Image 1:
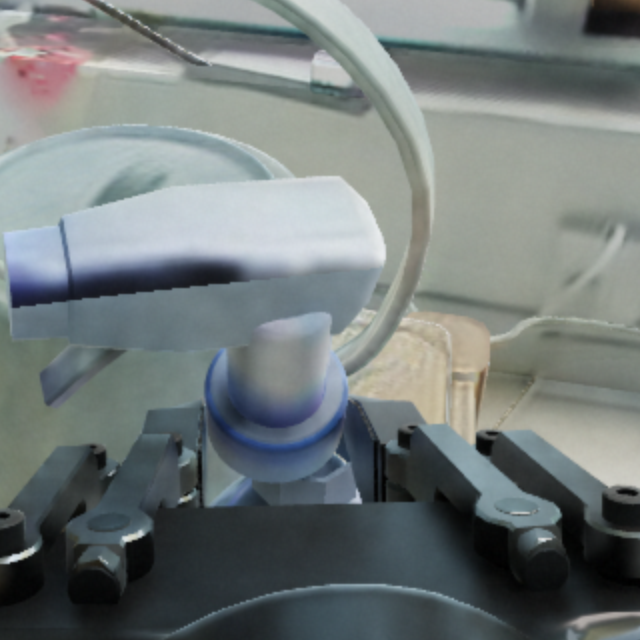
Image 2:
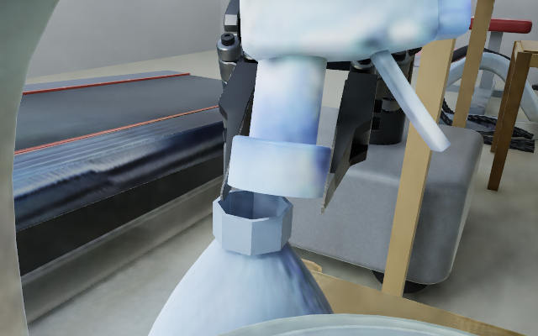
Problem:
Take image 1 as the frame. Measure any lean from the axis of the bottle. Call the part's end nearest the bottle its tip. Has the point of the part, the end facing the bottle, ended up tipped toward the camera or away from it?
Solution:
Away from it
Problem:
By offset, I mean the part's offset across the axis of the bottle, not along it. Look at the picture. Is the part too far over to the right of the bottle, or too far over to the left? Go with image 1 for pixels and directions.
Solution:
left
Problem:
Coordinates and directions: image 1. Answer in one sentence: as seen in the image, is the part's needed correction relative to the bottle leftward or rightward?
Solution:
Its needed correction is rightward.
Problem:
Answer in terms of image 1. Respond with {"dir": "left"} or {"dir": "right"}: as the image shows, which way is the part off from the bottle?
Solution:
{"dir": "left"}
